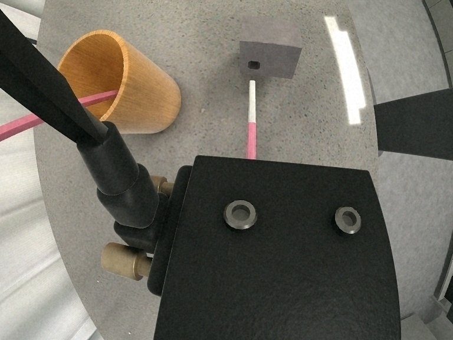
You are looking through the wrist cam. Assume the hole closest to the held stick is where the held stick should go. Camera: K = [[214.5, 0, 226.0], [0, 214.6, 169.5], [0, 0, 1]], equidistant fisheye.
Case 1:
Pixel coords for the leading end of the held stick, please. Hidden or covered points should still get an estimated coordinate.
[252, 81]

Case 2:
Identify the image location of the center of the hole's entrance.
[254, 65]

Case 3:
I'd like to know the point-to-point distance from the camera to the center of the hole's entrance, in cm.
20.2 cm

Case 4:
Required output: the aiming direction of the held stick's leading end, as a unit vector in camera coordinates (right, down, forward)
[0.06, -0.97, 0.24]

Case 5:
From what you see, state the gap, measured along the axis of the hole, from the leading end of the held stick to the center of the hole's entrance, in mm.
24

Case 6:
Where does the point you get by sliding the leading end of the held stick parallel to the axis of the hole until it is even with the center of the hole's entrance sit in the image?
[253, 61]

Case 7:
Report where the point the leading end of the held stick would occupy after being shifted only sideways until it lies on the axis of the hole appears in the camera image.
[252, 85]

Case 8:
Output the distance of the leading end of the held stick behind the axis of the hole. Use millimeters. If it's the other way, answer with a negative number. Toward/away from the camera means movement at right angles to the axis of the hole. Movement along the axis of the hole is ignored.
-6

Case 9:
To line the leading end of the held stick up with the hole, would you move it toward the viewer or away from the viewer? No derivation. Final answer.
away

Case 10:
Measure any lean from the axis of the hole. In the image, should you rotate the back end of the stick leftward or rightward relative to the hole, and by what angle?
Leftward, 4°

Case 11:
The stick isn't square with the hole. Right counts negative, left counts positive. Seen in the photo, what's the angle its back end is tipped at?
-4°

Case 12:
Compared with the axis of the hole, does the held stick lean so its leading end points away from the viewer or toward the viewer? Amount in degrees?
1° toward
